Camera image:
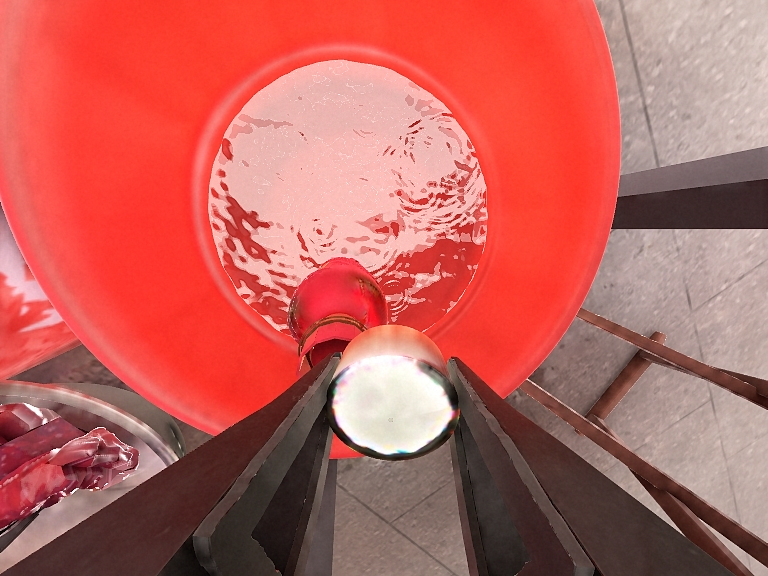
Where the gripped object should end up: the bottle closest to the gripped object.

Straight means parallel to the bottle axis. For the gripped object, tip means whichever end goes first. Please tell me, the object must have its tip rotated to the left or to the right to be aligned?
To the left.
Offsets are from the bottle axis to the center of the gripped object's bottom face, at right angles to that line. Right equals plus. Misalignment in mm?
26.4 mm
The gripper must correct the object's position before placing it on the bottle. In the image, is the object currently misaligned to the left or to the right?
To the right
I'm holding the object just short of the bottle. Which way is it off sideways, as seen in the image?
Right.
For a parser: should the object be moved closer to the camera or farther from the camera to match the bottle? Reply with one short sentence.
It should be moved farther from the camera.
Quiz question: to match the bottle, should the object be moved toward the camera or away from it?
Away from it
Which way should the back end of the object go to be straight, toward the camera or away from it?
Toward the camera, by 2°.
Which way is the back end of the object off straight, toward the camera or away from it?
Away from the camera, by 2°.
